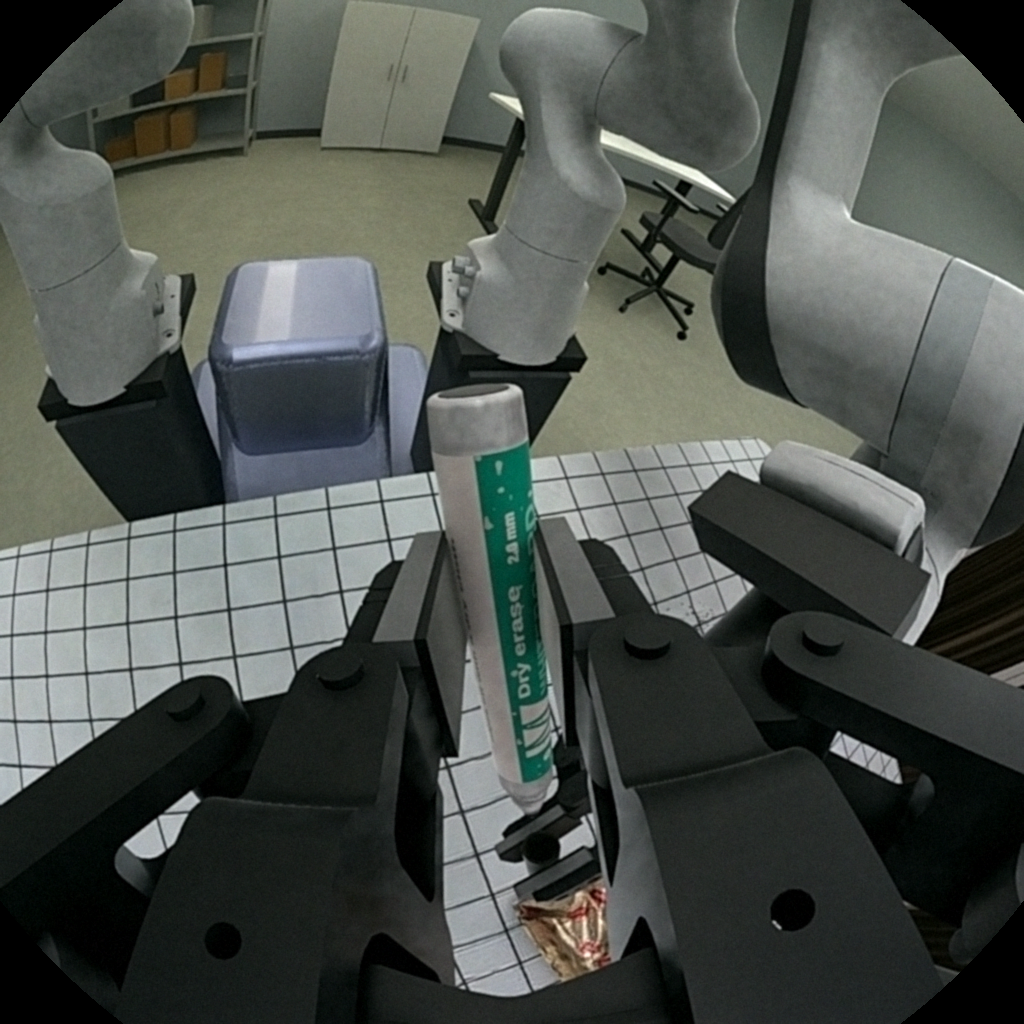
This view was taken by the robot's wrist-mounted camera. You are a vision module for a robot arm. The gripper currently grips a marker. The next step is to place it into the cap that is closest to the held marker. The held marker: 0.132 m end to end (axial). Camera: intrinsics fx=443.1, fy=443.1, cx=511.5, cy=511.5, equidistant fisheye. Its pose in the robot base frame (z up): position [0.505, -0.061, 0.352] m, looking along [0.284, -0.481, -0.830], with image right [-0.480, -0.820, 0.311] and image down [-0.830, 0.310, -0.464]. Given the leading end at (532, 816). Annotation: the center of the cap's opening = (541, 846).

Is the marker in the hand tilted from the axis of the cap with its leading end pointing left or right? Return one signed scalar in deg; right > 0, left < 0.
1
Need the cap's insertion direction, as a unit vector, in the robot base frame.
[-0.65, 0.00, -0.76]
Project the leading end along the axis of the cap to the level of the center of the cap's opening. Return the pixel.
(536, 852)
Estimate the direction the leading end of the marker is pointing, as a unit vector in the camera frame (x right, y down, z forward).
[0.10, 0.90, 0.41]
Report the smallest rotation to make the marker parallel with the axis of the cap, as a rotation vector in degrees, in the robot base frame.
[0, -2, 0]
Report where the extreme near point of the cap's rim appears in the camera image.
(542, 860)
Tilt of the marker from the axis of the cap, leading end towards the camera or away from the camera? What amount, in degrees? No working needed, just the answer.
Towards, 2°
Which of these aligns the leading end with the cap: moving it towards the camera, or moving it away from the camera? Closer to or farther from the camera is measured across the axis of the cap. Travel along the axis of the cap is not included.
Away
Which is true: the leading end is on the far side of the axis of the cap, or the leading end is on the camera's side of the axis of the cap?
Camera's side
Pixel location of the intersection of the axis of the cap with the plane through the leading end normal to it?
(538, 809)
